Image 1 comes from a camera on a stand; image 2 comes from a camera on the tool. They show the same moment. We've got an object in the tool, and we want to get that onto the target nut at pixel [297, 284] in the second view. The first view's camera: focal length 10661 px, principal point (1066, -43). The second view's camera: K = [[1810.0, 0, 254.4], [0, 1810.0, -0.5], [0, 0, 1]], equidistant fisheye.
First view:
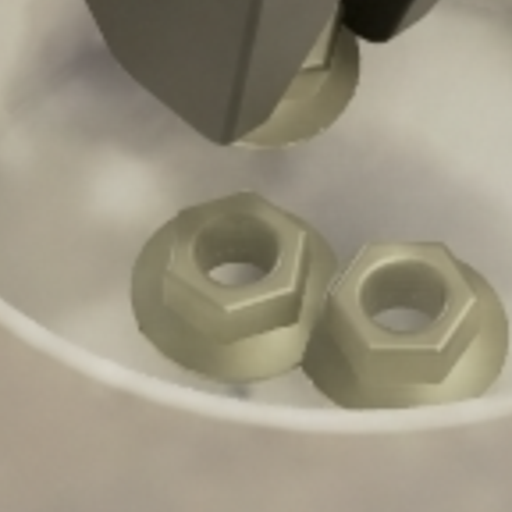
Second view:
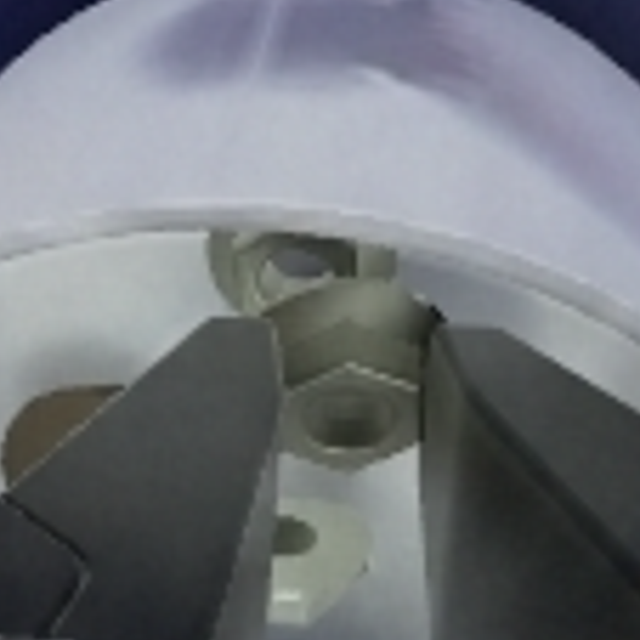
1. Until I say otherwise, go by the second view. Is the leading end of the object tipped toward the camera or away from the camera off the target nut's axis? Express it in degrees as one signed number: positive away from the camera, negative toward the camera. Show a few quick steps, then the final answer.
Leading end at (345, 358)
10 mm back along its center line: (352, 478)
If it were straight, that would be at (335, 449)
The difference has a component of 29.7 px away from the camera
At about 14.09 px/mm, that's 29.7 / 14.09 = 2.1 mm
Its rear end leans asin(2.1 / 10) = 12° that way, so its leading end points toward the camera
Answer: -12
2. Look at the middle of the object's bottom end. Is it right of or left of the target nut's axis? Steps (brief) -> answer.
Leading end at (345, 358), target nut at (297, 284)
Gap along the axis ≈ 14.8 mm
Pushed straight on, it lands at (358, 247)
Its miss has a component of 55.4 px right
Scale that way ≈ 14.33 px/mm
Offset = 55.4 / 14.33 = 3.9 mm
Answer: Right
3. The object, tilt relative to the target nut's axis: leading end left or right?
Left
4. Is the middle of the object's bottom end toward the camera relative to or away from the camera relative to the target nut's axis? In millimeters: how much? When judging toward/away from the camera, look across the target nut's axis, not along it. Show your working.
The second view: leading end at (345, 358), target nut at (297, 284)
The first view: leading end at (251, 54), target nut at (238, 249)
Let g be the gap along the axis, d the offset away from the second view's camera, and s the offset to the right in the second view
s ≈ 3.9 mm
In the second view it looks 4.1 mm out along the axis: 0.49 g + 0.87 d - 0.03 s = 4.1
In the first view it looks 12.5 mm out along the axis: 0.55 g - 0.63 d + 0.54 s = 12.5
Solving: g = 14.9 mm, d = -3.5 mm
Answer: Toward, 3.5 mm
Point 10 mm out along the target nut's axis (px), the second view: (284, 358)
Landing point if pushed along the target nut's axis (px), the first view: (248, 182)
